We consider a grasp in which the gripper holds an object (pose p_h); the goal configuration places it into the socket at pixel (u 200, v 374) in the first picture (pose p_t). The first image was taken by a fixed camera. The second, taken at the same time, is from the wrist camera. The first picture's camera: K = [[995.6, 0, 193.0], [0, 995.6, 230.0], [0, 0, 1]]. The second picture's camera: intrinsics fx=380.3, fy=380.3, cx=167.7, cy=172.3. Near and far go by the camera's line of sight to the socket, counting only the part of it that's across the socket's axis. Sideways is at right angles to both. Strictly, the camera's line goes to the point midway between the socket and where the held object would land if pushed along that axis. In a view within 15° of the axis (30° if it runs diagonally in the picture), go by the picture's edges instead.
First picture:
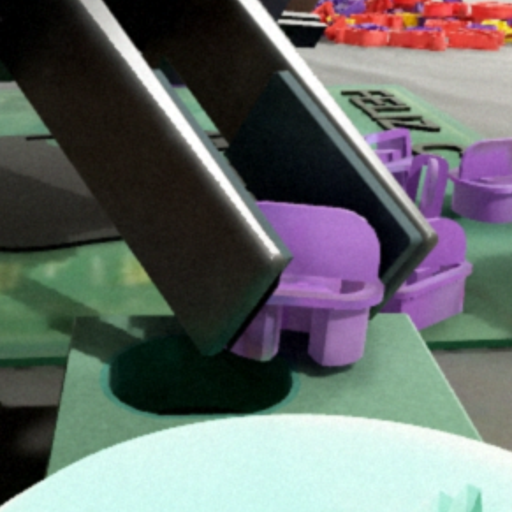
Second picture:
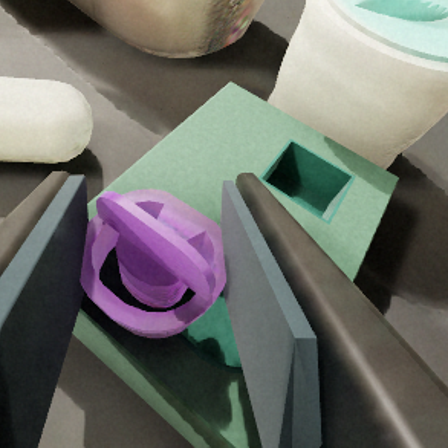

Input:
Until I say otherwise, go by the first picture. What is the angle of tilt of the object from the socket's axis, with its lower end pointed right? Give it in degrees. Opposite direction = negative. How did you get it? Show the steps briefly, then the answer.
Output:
Lower end at [287, 338]
20 mm back along its center line: [301, 224]
If it were straight, that would be at [292, 226]
The difference has a component of 10.3 px right
At about 6.16 px/mm, that's 10.3 / 6.16 = 1.7 mm
Its tail end leans asin(1.7 / 20) = 5° that way, so its lower end points left
Final answer: -5
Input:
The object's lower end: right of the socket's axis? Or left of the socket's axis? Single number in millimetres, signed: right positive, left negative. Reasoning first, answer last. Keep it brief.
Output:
Lower end at [287, 338], socket at [200, 374]
Gap along the axis ≈ 1.9 mm
Pushed straight in, it lands at [287, 348]
Its miss has a component of 86.1 px right
Scale that way ≈ 6.07 px/mm
Offset = 86.1 / 6.07 = 14.2 mm
Final answer: 14.2
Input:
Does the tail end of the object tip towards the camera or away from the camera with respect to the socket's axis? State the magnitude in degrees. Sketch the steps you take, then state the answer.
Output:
If it were straight, the object would be seen about 65° from end-on
It's seen about 71° from end-on
Its tail end leans 71 - 65 = 6° away from the camera, so its lower end points towards the camera
Final answer: 6° away
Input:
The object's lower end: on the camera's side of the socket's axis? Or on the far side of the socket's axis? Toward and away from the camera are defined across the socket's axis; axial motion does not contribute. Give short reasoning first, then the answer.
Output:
The first picture: lower end at [287, 338], socket at [200, 374]
The second picture: lower end at [153, 275], socket at [230, 292]
Let g be the gap along the axis, d the offset away from the first picture's camera, and s the offset to the right in the first picture
s ≈ 14.2 mm
In the first picture it looks 6.0 mm out along the axis: 0.89 g + 0.46 d - 0.02 s = 6.0
In the second picture it looks -7.5 mm out along the axis: 0.46 g - 0.89 d + 0.06 s = -7.5
Solving: g = 1.7 mm, d = 10.3 mm
Final answer: Far side
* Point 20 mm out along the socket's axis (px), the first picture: [201, 257]
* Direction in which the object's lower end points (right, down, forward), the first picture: [-0.09, 0.97, 0.24]
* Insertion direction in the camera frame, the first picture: [-0.01, 0.95, 0.33]
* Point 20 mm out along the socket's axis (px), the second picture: [261, 251]
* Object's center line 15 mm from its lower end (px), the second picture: [153, 242]
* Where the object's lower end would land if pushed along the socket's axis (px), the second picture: [152, 278]
